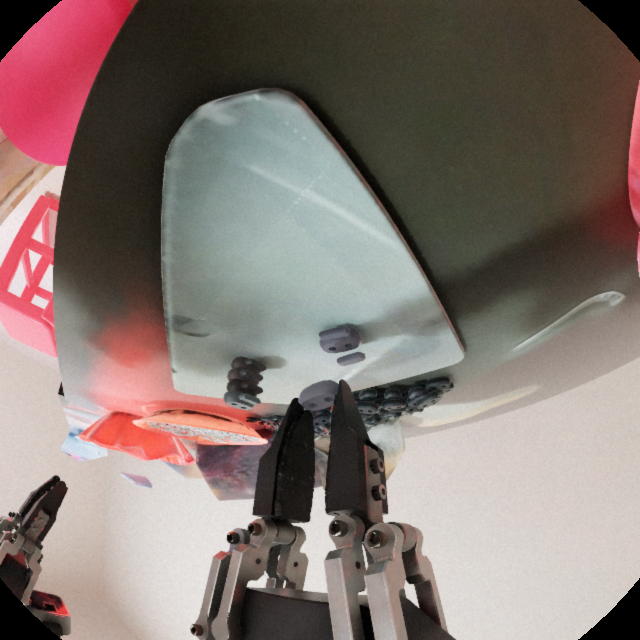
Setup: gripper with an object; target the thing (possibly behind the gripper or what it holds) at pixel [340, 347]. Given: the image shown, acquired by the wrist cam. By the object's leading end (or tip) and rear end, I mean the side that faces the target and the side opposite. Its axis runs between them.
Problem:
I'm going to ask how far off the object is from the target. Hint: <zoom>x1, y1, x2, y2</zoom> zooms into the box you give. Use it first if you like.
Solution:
<zoom>250, 290, 410, 450</zoom>
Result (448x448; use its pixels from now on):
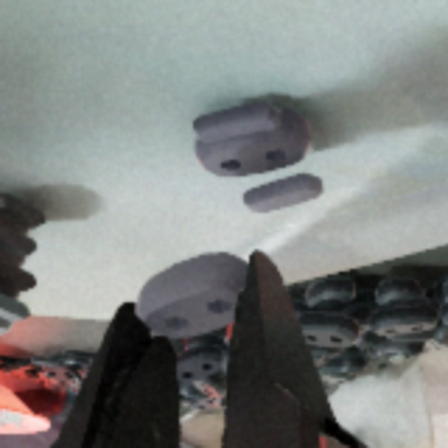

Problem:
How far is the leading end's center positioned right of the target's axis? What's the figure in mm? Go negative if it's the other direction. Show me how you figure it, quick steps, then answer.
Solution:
Leading end at [197, 278], target at [253, 160]
Gap along the axis ≈ 23.0 mm
Pushed straight on, it lands at [195, 158]
Its miss has a component of 57.7 px left
Scale that way ≈ 5.47 px/mm
Offset = 57.7 / 5.47 = 10.5 mm
Final answer: -10.5

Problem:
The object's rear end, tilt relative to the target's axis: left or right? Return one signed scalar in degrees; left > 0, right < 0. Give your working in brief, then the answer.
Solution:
Leading end at [197, 278]
10 mm back along its center line: [197, 329]
If it were straight, that would be at [198, 335]
The difference has a component of 0.2 px right
At about 6.1 px/mm, that's 0.2 / 6.1 = 0.0 mm
Its rear end leans asin(0.0 / 10) = 0° that way
Final answer: 0

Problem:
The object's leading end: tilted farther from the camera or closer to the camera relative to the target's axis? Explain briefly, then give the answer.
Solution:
Leading end at [197, 278]
10 mm back along its center line: [197, 329]
If it were straight, that would be at [198, 335]
The difference has a component of 3.7 px closer to the camera
At about 1.5 px/mm, that's 3.7 / 1.5 = 2.5 mm
Its rear end leans asin(2.5 / 10) = 14° that way, so its leading end points farther from the camera
Final answer: Farther

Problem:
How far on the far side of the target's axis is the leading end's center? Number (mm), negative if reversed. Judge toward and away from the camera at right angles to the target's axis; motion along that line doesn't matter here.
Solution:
-1.5
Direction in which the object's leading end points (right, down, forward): [0.00, -0.69, 0.72]
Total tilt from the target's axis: 14 degrees
